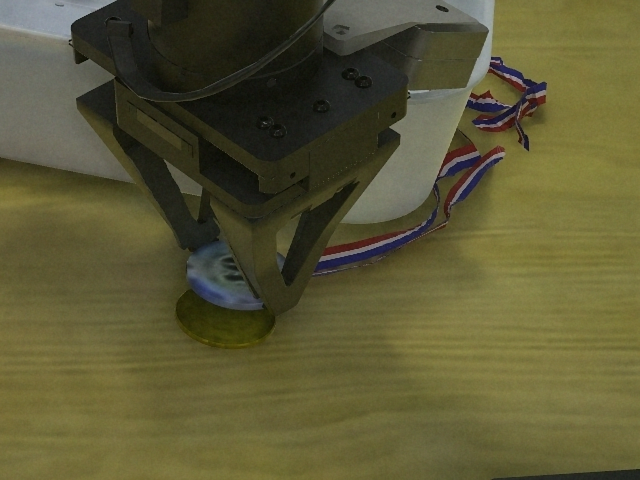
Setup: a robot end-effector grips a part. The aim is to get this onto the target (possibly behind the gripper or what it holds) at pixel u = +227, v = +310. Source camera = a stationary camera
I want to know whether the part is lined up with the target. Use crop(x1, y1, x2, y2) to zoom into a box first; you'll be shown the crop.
crop(110, 180, 310, 380)
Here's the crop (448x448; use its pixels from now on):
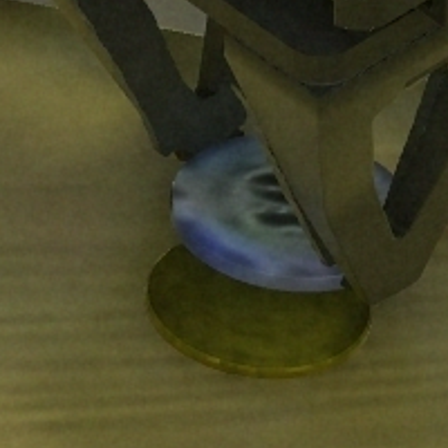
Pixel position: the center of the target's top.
[262, 292]
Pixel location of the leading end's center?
[290, 218]
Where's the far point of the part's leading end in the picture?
[301, 149]
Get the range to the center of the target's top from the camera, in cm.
63.9 cm
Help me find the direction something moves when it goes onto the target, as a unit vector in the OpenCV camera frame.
[-0.15, 0.81, 0.56]
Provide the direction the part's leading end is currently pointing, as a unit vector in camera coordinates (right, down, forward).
[-0.13, 0.81, 0.57]
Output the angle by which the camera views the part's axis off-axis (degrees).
54
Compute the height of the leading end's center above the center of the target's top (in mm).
1
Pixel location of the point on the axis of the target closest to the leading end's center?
[264, 285]
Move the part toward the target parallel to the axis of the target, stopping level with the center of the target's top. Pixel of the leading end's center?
[289, 225]
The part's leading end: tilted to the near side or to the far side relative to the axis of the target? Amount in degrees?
0°
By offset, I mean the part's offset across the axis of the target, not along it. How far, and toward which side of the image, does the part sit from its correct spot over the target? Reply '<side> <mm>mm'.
right 3mm
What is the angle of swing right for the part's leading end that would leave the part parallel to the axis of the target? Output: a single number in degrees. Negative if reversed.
-1
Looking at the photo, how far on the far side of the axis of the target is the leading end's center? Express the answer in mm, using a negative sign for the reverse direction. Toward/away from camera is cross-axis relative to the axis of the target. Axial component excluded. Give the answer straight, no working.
19
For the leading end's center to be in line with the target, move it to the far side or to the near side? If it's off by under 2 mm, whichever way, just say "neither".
near side
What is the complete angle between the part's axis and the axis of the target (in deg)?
1
